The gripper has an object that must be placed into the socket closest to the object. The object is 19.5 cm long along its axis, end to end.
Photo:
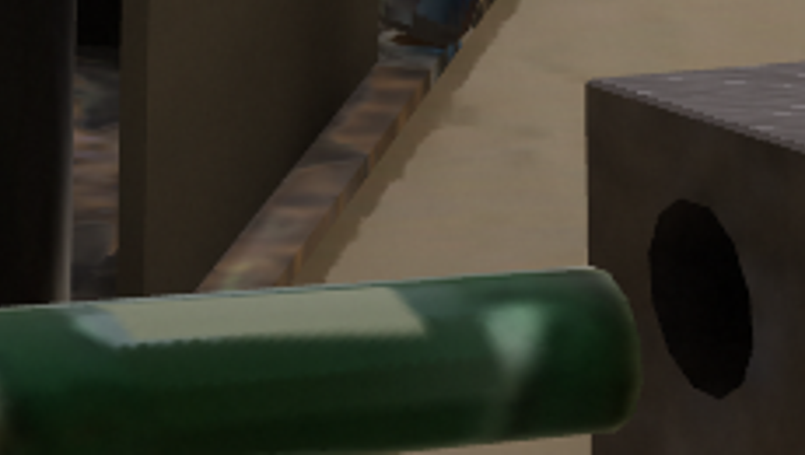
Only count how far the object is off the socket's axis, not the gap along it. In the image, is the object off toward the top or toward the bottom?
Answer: Bottom
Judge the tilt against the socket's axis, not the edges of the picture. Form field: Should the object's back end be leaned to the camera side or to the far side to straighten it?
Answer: The back end should be leaned 2° to the far side.
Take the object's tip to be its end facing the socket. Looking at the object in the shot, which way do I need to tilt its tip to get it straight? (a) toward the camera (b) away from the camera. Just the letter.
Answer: a
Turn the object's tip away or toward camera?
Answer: toward
